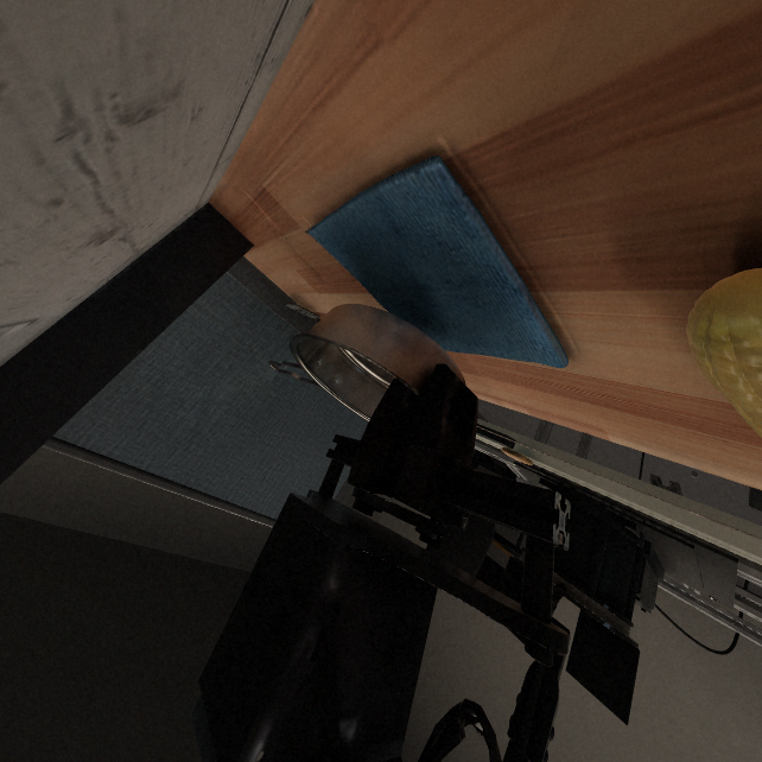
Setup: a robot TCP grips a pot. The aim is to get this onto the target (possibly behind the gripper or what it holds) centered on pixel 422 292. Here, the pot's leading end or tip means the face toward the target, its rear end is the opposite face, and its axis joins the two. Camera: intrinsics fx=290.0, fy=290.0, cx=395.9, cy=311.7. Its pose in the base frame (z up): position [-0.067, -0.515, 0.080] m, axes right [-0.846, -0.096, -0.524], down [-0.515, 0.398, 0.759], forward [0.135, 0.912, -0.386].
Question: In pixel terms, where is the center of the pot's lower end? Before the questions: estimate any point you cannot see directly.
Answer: (394, 356)
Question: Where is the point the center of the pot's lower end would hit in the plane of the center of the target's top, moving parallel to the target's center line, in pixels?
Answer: (418, 318)
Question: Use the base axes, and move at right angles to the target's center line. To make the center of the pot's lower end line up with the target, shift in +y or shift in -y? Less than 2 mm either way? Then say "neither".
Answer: -y
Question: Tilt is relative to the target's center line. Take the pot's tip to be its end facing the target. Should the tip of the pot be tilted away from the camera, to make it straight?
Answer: No
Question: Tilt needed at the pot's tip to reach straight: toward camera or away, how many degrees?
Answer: Toward, 9°
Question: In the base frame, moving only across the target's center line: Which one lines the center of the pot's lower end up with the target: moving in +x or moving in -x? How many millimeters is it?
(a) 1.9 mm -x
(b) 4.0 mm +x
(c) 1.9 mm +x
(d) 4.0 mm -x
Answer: b
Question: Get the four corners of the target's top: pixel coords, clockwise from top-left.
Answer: (305, 231), (427, 143), (570, 369), (420, 348)
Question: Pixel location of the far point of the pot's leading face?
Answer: (379, 377)
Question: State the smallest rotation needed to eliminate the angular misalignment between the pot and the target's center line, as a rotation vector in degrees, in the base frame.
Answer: [-9, 1, 0]
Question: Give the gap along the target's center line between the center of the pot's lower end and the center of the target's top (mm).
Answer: 28.5 mm
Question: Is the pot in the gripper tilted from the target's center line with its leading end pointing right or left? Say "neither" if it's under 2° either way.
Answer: neither
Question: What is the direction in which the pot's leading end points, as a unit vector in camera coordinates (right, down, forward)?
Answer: [0.49, -0.70, 0.52]
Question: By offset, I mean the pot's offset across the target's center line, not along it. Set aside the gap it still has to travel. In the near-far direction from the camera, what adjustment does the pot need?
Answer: Move it nearer the camera.
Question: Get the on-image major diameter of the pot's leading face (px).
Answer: 154 px
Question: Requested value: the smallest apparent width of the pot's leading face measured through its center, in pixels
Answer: 64 px
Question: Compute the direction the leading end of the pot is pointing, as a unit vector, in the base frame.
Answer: [0.01, 0.15, -0.99]
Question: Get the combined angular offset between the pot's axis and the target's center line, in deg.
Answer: 9°
